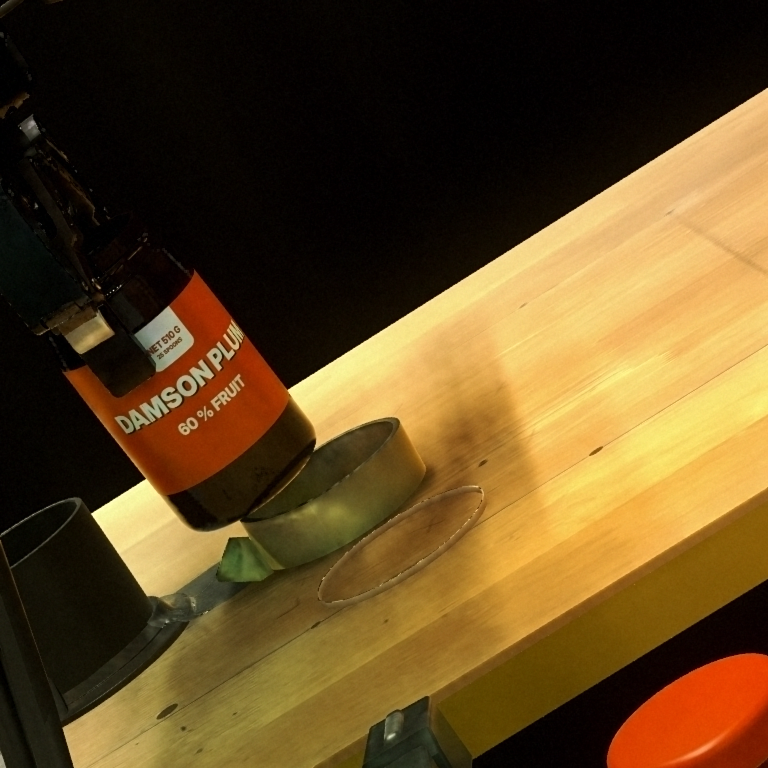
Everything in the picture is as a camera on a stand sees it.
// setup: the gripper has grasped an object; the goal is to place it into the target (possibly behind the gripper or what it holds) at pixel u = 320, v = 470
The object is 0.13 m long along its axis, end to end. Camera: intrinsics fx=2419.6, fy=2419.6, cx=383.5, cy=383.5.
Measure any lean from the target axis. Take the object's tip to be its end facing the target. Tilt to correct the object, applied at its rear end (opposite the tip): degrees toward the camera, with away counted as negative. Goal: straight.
-4.6°

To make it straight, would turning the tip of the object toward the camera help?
Yes

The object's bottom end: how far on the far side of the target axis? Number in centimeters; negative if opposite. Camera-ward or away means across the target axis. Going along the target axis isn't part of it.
1.7
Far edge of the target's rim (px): [309, 456]
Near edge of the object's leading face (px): [268, 504]
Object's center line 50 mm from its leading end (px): [189, 398]
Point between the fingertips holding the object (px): [156, 369]
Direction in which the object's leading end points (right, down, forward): [0.57, 0.77, 0.28]
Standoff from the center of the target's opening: 0.6 cm
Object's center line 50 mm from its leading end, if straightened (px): [194, 392]
